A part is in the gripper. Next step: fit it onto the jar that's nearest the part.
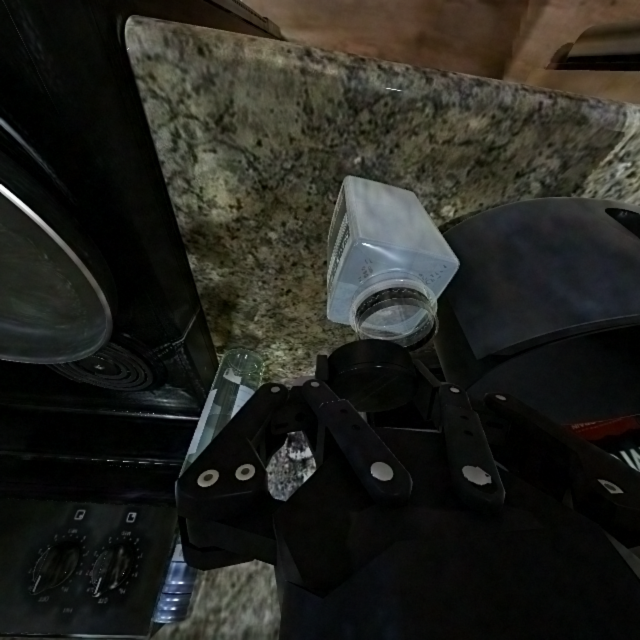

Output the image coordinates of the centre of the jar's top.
[396, 332]
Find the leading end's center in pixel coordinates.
[367, 365]
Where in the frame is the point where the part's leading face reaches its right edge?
[411, 359]
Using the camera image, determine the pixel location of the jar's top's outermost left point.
[356, 339]
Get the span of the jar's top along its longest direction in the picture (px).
84
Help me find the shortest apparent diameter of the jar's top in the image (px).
52
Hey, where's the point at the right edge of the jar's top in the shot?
[439, 325]
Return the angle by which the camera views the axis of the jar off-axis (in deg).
50.1
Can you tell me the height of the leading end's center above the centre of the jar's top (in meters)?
0.0087
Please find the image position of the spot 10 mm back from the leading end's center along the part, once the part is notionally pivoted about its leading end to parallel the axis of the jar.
[369, 379]
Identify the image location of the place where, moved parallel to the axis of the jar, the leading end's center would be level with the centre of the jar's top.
[366, 354]
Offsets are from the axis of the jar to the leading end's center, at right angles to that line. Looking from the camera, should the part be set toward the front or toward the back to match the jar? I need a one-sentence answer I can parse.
It should be set toward the front.
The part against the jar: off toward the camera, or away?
away
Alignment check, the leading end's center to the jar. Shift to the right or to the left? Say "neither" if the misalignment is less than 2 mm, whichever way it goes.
Right
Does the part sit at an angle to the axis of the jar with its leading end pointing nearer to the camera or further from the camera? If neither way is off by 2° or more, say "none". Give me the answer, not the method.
none
